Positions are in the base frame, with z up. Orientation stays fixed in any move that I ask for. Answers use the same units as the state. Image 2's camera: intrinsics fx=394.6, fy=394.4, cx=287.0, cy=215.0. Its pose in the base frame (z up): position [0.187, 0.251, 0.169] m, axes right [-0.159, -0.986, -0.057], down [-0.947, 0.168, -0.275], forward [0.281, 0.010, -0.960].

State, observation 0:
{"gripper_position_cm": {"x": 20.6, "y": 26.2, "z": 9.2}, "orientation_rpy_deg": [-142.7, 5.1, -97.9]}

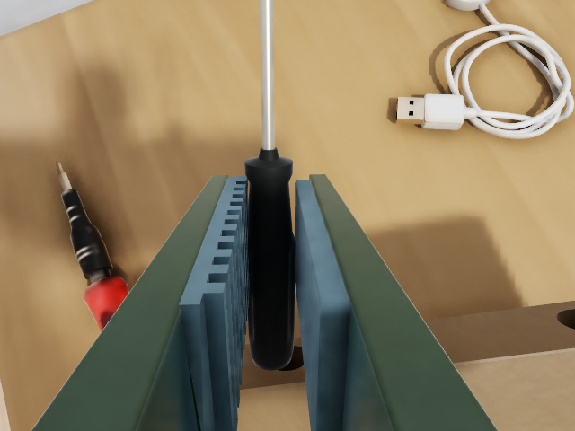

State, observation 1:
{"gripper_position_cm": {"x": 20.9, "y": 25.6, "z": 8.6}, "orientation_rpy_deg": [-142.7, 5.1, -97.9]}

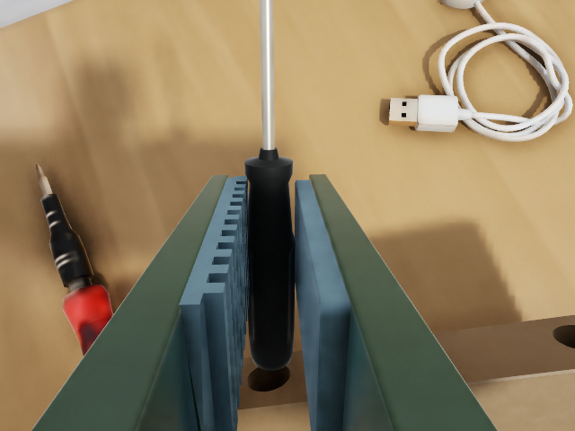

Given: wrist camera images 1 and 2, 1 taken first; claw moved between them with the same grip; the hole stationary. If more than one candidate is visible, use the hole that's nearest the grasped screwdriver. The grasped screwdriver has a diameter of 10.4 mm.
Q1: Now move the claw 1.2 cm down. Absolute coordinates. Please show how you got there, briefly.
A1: Now at {"x": 20.9, "y": 25.6, "z": 8.6}
Move by {"x": 0.0, "y": 0.0, "z": -1.2}
x: 20.9 + 0.0 = 20.9
y: 25.6 + 0.0 = 25.6
z: 8.6 - 1.2 = 7.4
Answer: {"x": 20.9, "y": 25.6, "z": 7.4}
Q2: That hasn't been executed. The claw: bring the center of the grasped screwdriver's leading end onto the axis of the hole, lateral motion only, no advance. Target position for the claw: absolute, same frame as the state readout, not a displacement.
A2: {"x": 21.1, "y": 25.8, "z": 8.2}
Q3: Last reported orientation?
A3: [-142.7, 5.1, -97.9]
